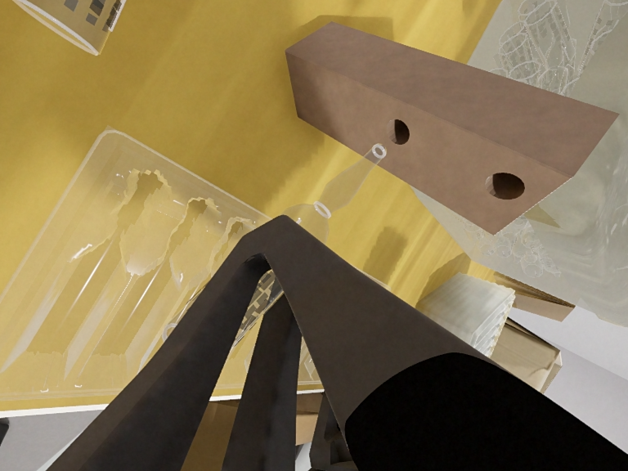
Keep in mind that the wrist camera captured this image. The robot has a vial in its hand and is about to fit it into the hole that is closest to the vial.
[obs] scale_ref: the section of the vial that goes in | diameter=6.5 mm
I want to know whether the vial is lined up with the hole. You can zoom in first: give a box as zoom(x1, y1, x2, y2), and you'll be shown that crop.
zoom(290, 80, 420, 210)
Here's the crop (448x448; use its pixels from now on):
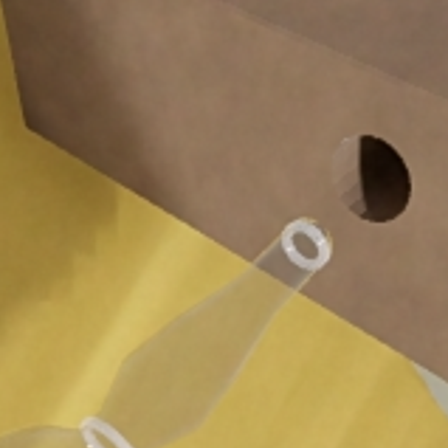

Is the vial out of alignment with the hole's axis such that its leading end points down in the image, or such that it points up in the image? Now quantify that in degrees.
Up, 4 deg

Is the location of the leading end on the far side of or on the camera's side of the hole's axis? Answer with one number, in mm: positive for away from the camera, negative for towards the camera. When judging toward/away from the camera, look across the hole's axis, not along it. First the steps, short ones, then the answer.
Leading end at (323, 227), hole at (369, 180)
Gap along the axis ≈ 4.1 mm
Pushed straight in, it lands at (349, 204)
Its miss has a component of 31.0 px away from the camera
Scale that way ≈ 8.03 px/mm
Offset = 31.0 / 8.03 = 3.9 mm
=> +3.9

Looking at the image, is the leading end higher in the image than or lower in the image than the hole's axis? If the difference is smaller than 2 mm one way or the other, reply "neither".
neither

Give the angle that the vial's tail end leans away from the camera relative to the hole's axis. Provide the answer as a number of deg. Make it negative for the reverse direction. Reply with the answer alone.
+1
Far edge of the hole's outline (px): (343, 203)
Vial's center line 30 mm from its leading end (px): (124, 432)
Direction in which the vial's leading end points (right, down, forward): [0.67, -0.71, 0.22]
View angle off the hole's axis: 46 deg
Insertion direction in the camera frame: [0.72, -0.66, 0.24]
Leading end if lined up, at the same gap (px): (342, 203)
